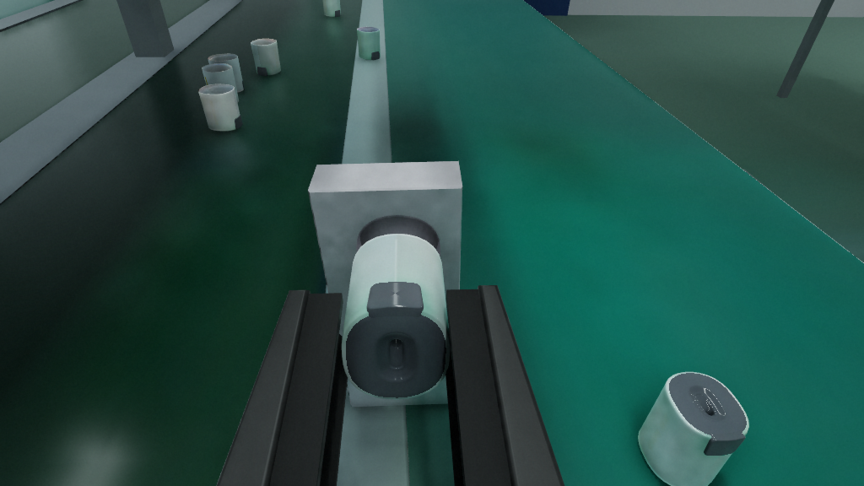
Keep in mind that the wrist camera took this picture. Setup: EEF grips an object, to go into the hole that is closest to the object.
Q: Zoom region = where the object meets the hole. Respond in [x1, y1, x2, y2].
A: [230, 110, 530, 410]
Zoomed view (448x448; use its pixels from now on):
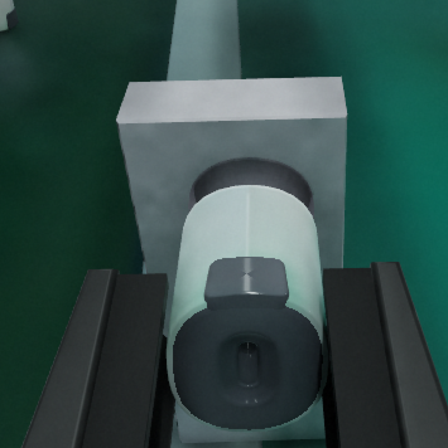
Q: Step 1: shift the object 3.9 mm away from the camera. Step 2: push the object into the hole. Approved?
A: Not yet. Swing the object's tail end 8.4 degrees away from the camera, pivoting on its leading end. Then make that move, and push it straight in.
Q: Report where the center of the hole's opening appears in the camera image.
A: x=251, y=214
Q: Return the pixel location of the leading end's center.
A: x=250, y=249
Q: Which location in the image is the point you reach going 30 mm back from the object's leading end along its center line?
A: x=248, y=347
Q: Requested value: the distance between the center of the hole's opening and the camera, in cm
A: 15.9 cm
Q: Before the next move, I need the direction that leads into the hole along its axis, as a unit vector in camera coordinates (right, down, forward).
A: [-0.03, -0.60, 0.80]
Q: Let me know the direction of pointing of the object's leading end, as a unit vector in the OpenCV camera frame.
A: [-0.05, -0.48, 0.88]
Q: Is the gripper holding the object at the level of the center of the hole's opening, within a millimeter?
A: no
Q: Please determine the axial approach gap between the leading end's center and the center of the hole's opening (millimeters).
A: 16.7 mm
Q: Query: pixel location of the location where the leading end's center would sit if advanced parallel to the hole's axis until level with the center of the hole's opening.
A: x=252, y=200
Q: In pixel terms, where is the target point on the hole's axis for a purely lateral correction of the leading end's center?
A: x=249, y=264
